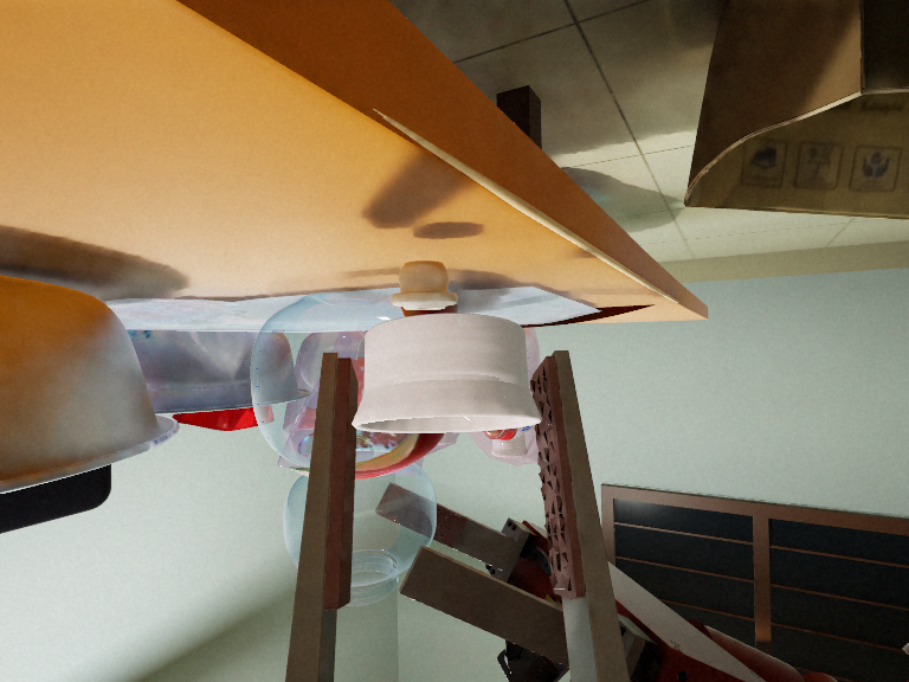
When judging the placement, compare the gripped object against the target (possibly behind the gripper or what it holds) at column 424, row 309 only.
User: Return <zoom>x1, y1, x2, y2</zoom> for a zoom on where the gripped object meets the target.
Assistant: <zoom>360, 240, 590, 470</zoom>
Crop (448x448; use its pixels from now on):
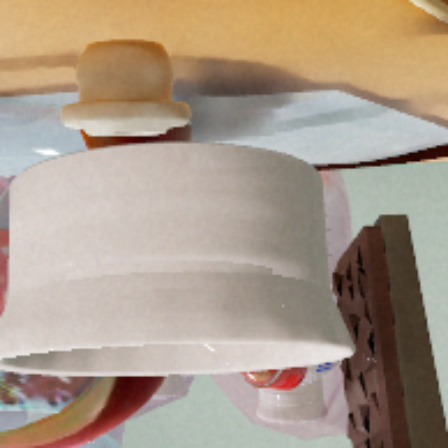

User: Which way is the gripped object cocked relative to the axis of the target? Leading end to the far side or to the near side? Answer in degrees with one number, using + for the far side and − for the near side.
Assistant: 14

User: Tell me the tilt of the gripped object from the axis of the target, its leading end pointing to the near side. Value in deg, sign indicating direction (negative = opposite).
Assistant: -14

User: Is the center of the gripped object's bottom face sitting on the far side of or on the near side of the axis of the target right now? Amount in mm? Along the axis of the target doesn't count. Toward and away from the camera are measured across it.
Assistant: Can't tell exactly from this view: probably between 6.0 mm to the near side and 11.0 mm to the far side. A closer look or another angle would help.

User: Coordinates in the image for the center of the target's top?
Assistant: (125, 133)

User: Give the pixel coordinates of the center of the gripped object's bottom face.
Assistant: (166, 187)

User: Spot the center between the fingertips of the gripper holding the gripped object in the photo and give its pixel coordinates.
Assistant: (168, 251)

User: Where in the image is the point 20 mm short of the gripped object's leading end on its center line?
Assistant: (170, 336)

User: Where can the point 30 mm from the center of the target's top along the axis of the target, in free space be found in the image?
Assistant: (129, 359)

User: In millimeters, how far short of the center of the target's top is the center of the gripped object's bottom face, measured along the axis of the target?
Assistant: 7.2 mm

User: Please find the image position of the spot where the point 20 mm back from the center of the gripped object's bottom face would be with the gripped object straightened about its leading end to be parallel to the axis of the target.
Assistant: (169, 336)

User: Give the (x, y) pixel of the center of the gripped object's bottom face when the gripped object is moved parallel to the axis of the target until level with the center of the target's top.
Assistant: (165, 134)

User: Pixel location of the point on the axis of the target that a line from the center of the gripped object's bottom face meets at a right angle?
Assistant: (126, 188)
